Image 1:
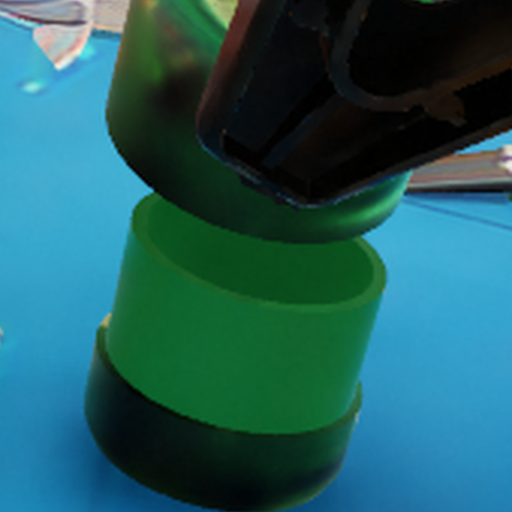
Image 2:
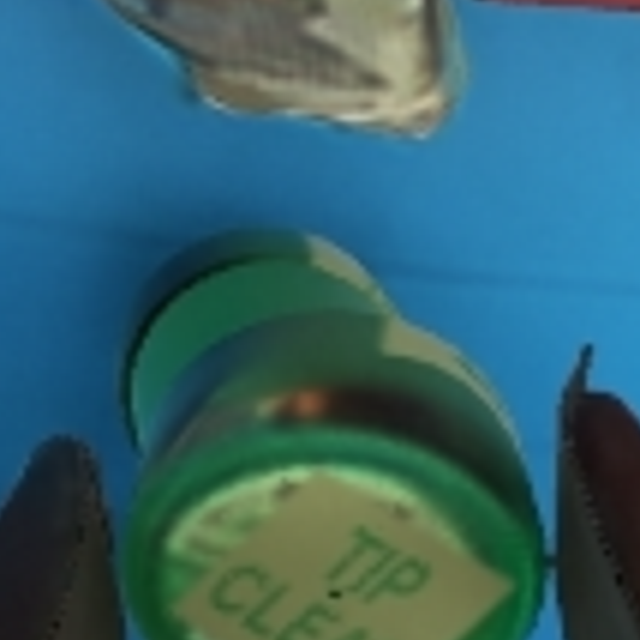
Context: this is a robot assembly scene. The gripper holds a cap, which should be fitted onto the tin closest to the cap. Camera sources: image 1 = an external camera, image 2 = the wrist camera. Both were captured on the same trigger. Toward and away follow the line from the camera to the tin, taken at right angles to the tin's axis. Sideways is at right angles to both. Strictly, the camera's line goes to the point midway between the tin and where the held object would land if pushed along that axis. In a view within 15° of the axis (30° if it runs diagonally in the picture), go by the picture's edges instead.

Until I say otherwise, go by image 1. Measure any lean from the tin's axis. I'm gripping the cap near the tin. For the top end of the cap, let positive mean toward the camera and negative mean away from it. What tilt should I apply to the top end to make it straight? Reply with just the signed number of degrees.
-11.3
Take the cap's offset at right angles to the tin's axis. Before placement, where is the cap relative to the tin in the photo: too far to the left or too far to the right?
It's too far to the left.
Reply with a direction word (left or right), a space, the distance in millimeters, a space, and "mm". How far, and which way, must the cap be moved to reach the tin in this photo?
right 3 mm
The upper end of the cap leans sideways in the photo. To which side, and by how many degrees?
Right, 2.5°
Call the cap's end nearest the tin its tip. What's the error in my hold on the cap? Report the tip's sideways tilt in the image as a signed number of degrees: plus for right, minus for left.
-2.5°
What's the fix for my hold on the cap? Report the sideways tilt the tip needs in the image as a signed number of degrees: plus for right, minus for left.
2.5°
